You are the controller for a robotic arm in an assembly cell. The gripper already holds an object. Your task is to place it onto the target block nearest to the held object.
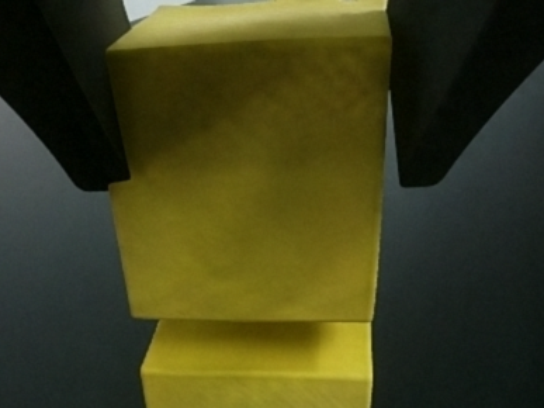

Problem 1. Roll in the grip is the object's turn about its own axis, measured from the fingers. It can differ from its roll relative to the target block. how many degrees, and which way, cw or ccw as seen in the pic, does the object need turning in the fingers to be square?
6.7° ccw
